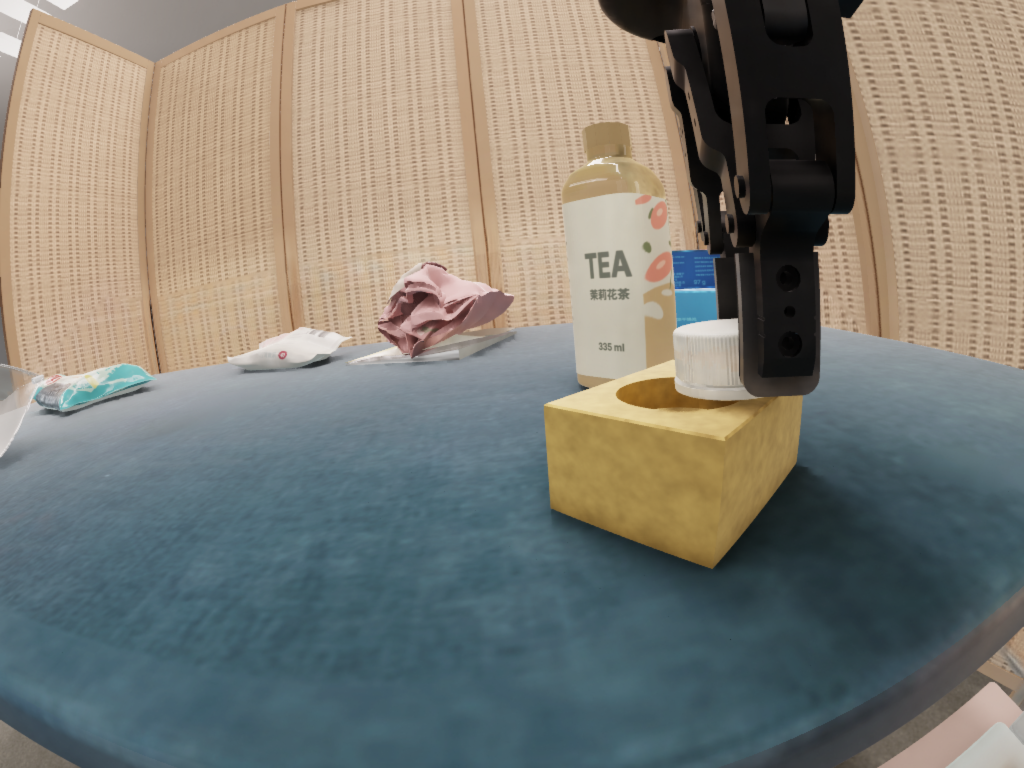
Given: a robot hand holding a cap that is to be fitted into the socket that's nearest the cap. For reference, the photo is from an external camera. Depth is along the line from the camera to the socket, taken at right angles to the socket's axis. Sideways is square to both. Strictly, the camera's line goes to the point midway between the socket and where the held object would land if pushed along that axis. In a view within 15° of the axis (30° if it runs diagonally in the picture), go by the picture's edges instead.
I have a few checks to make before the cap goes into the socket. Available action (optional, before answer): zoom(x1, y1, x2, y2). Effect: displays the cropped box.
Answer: zoom(530, 170, 860, 500)
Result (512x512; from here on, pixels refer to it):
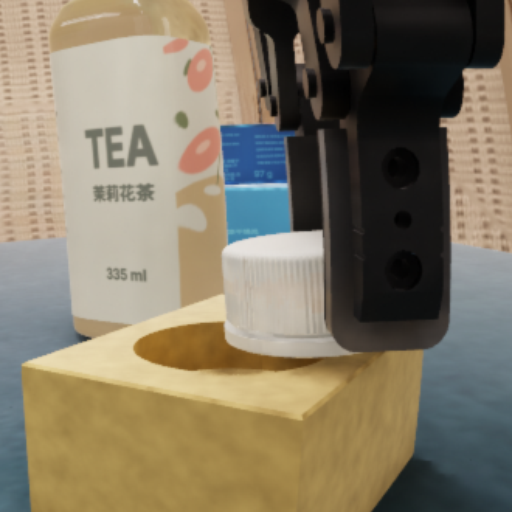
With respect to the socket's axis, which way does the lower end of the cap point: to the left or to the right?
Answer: right
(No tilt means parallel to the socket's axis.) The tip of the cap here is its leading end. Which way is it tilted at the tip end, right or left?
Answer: right
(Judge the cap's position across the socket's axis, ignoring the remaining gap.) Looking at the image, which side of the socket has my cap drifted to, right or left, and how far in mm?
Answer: Right, 17 mm
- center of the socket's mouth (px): [234, 344]
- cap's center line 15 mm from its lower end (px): [310, 258]
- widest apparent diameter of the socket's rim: 201 px
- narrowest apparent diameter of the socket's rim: 52 px
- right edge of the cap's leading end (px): [403, 326]
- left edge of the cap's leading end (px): [225, 336]
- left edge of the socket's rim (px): [134, 342]
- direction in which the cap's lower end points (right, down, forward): [0.15, 0.97, 0.20]
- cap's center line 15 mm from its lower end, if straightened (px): [315, 258]
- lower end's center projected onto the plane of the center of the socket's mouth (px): [314, 338]
